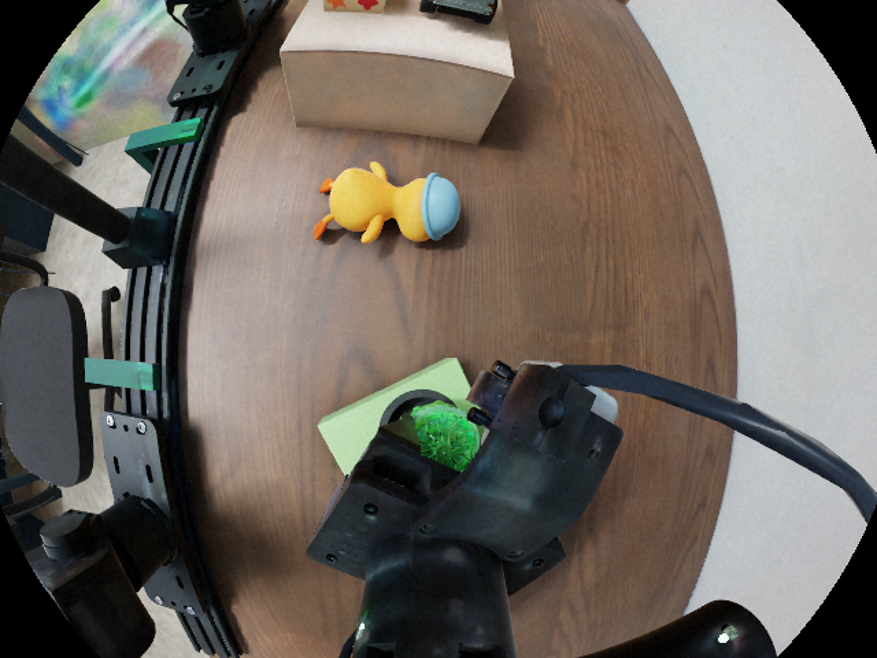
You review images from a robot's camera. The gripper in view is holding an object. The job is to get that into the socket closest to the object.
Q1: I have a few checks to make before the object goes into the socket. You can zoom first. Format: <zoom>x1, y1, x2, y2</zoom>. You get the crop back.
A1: <zoom>370, 340, 540, 510</zoom>
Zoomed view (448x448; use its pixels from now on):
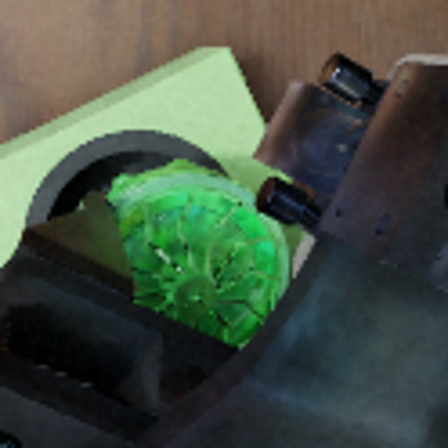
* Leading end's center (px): (172, 249)
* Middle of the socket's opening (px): (137, 242)
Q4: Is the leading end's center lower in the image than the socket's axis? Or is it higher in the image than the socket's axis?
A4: Higher
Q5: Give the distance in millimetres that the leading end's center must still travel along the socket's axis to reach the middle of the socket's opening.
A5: Unclear from this far: probably 0 to 24 mm. A closer look would help.
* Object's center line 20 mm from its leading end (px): (185, 275)
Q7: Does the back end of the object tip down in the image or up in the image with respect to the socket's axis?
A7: Down
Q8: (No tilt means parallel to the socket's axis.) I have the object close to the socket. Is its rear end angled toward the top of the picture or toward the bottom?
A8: Bottom
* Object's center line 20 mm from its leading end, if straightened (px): (190, 269)
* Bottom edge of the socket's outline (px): (138, 330)
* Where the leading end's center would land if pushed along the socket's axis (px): (161, 235)
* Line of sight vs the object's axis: 20.5 deg
